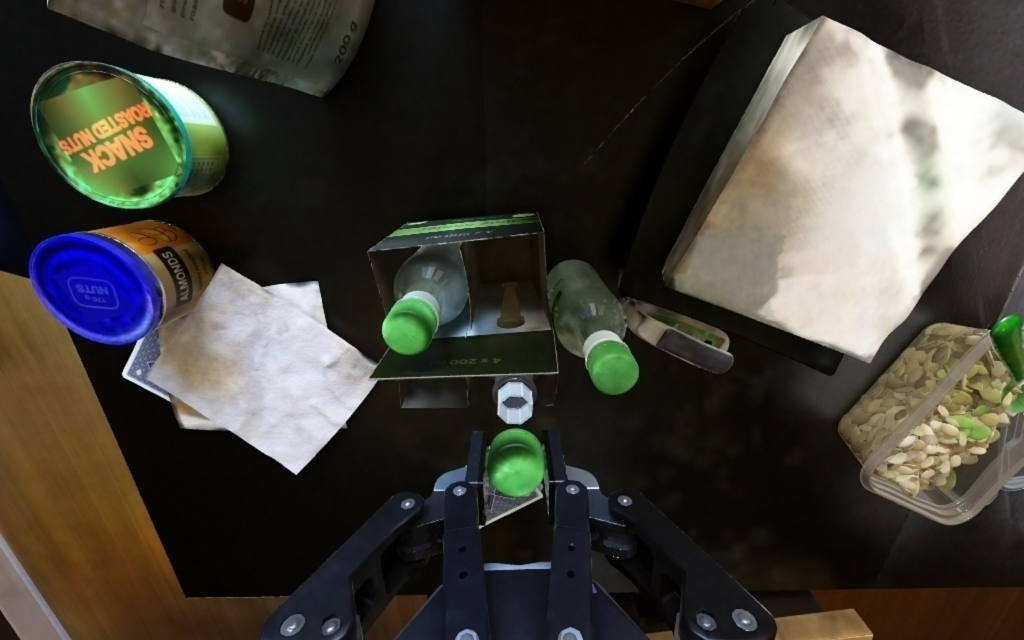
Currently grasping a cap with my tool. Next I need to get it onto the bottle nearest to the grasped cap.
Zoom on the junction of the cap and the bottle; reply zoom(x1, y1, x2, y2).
zoom(440, 370, 590, 520)
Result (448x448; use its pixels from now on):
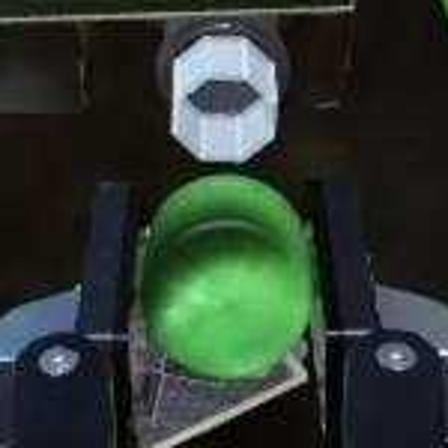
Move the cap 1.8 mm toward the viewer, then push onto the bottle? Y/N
No. Swing the cap's back end 15° away from the viewer, pivoting on its leading end. Then make that move, and push it straight on.
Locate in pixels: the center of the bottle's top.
(224, 117)
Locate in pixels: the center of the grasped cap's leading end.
(226, 251)
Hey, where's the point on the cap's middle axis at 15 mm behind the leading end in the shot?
(227, 296)
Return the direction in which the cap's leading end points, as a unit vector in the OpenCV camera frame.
[0.00, -0.11, 0.99]
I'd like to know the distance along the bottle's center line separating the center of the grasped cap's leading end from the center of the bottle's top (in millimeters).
34.6 mm
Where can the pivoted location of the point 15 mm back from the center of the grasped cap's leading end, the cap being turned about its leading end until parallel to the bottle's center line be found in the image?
(228, 320)
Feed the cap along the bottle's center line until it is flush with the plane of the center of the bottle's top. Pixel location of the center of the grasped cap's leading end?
(223, 126)
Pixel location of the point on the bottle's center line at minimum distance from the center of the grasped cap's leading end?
(228, 242)
